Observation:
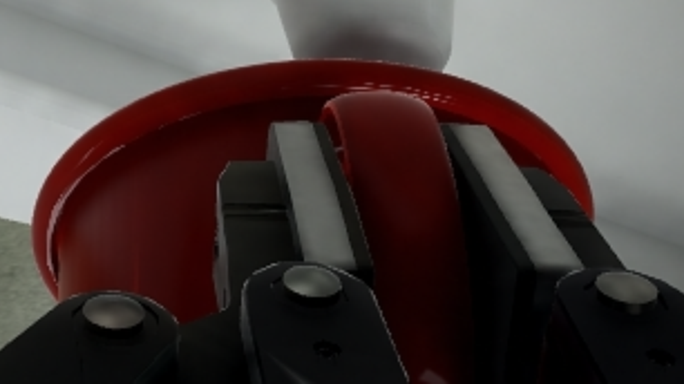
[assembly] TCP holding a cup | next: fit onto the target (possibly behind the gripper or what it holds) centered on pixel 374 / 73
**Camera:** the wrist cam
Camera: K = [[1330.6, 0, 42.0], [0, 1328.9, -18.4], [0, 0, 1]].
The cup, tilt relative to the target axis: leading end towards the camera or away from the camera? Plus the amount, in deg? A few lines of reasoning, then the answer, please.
If it were straight, the cup would be seen about 63° from end-on
It's seen about 56° from end-on
Its back end leans 63 - 56 = 7° towards the camera, so its leading end points away from the camera
Answer: Away, 7 degrees
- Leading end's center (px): (302, 227)
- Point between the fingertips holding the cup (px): (370, 199)
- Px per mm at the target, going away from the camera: 3.0
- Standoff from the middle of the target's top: 30.5 mm
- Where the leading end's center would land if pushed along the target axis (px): (292, 77)
